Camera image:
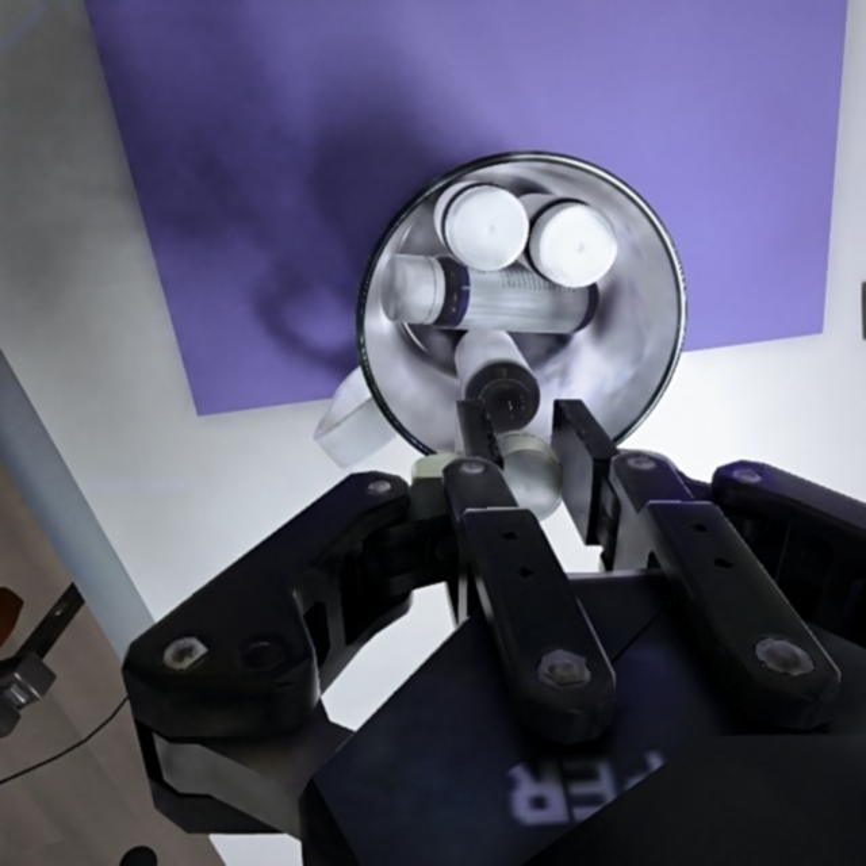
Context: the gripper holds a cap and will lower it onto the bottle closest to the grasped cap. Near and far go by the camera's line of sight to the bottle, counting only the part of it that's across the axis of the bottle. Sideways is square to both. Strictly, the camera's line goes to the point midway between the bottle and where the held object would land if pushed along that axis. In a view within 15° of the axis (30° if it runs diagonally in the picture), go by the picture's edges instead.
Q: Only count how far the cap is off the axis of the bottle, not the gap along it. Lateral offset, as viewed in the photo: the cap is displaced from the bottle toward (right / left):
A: Left
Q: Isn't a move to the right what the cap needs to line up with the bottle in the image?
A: Yes
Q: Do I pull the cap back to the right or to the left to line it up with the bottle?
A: right
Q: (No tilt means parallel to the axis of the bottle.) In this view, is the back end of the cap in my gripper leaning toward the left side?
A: No
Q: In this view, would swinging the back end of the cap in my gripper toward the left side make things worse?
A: No
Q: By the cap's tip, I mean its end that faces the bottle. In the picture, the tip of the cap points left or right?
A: left
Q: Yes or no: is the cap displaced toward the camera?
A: No
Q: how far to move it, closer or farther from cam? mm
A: closer, 8 mm
